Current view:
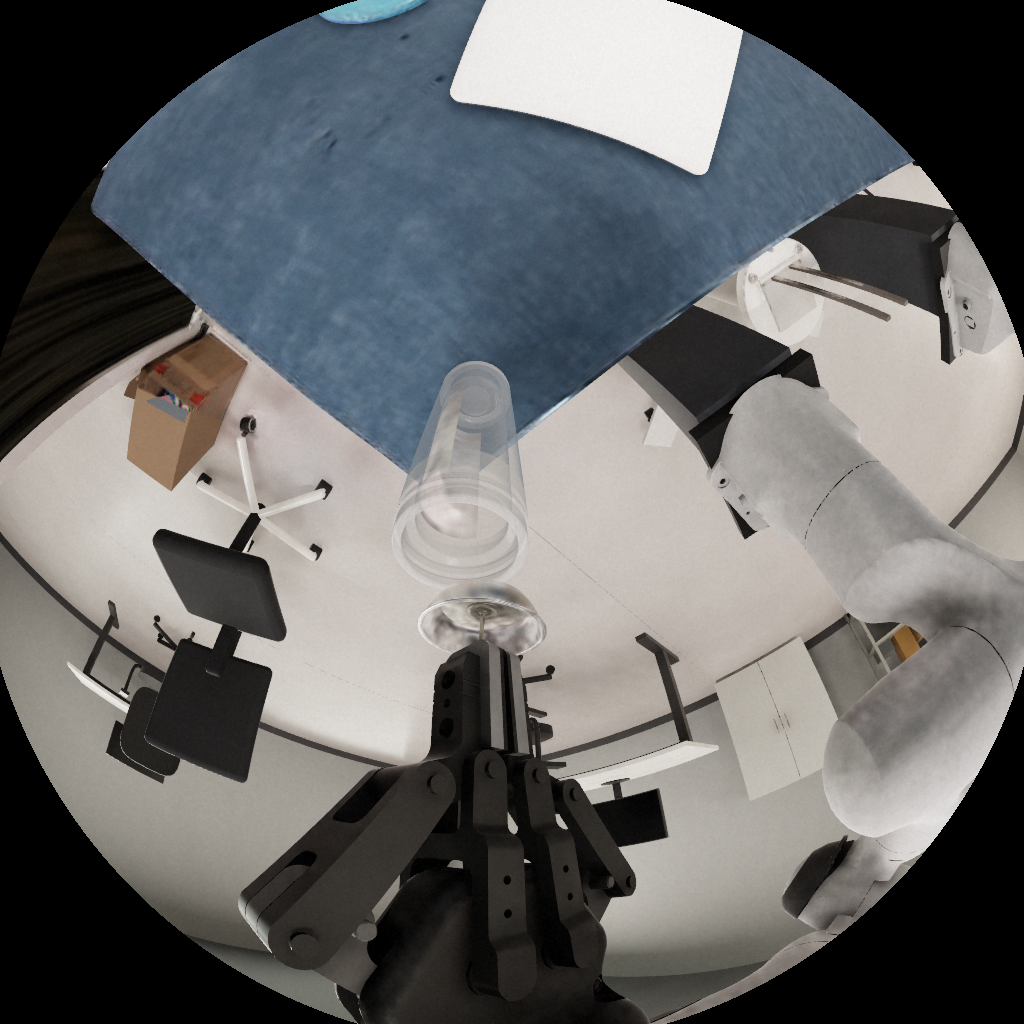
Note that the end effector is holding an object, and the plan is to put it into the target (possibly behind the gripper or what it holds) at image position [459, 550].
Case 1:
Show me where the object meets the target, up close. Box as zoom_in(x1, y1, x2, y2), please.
zoom_in(330, 390, 640, 700)
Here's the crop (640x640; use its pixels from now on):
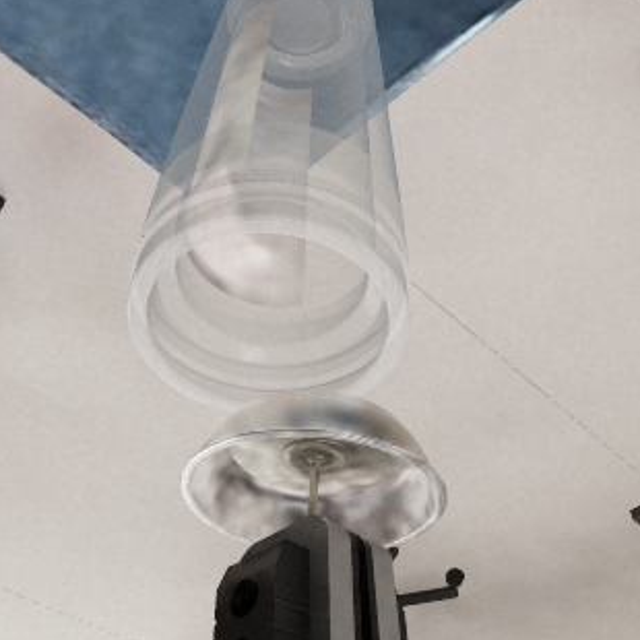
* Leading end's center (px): (317, 434)
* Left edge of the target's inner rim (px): (144, 326)
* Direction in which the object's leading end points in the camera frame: [0.01, -0.69, 0.73]
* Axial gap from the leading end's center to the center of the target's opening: 2.89 cm
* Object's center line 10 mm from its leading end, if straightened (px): (318, 478)
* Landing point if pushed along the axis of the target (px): (316, 325)
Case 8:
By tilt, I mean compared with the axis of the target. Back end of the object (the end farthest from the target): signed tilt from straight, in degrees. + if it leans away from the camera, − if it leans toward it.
4°
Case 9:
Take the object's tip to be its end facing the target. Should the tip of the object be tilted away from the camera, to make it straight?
Yes
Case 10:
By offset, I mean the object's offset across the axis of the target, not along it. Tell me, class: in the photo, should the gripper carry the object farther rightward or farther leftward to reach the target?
It should carry it farther leftward.
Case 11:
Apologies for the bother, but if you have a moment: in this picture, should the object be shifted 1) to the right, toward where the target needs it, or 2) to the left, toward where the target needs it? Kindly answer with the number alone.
2
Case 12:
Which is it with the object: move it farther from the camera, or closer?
Move it farther from the camera, 2.5 mm.
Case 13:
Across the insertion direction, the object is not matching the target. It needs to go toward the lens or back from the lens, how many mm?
Back from the lens, 2.5 mm.
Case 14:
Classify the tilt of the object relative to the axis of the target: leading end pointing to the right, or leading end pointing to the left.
Right
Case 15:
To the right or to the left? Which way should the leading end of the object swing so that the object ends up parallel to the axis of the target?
Left
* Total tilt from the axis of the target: 5 degrees
